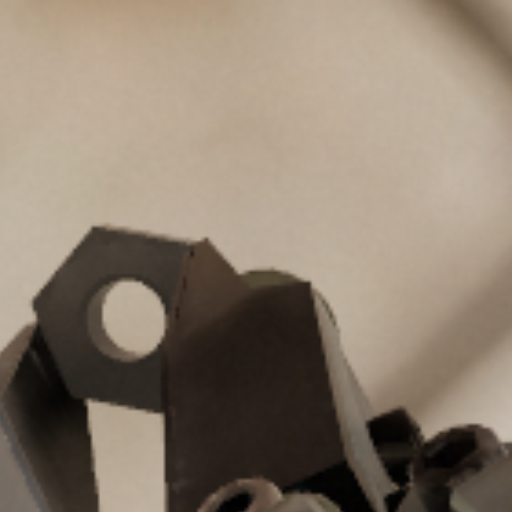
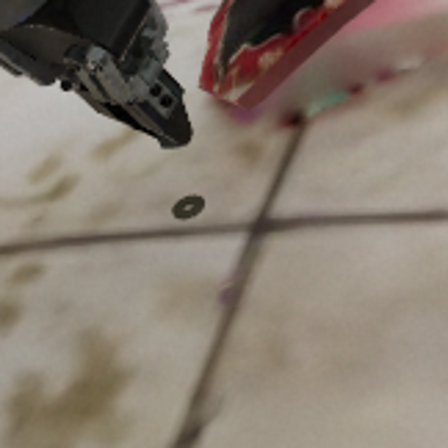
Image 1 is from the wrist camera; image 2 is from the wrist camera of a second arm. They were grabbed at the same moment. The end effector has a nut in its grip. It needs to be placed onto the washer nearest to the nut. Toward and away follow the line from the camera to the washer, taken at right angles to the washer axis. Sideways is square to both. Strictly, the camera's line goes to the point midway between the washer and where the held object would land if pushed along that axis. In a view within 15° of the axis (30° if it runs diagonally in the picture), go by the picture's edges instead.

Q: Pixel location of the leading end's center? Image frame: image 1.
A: (141, 314)
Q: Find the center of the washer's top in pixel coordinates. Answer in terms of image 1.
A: (262, 345)
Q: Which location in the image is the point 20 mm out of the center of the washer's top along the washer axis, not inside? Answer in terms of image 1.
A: (215, 370)
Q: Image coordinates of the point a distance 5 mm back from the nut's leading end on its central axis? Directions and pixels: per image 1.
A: (131, 318)
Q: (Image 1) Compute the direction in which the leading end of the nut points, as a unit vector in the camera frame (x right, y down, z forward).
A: [0.17, -0.02, 0.98]
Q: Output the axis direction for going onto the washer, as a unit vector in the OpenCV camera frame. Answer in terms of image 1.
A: [0.28, -0.06, 0.96]
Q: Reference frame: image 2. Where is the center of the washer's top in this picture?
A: (187, 205)
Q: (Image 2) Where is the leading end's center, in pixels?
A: (175, 138)
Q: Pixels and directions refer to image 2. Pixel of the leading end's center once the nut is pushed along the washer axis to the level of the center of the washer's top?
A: (197, 194)
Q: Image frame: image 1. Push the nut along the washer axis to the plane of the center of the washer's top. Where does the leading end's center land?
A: (232, 279)
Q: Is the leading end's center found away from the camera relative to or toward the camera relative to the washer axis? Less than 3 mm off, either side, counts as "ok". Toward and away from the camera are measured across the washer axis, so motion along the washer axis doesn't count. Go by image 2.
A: away
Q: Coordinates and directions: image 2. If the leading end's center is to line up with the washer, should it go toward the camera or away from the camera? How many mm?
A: toward, 4.7 mm
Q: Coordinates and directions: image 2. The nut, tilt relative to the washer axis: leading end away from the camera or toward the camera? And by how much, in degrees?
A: away, 6°
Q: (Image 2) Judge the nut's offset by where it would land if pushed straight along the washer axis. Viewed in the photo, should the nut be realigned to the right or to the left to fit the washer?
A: Left
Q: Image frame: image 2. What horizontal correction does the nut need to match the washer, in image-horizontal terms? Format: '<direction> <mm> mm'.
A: left 6.0 mm
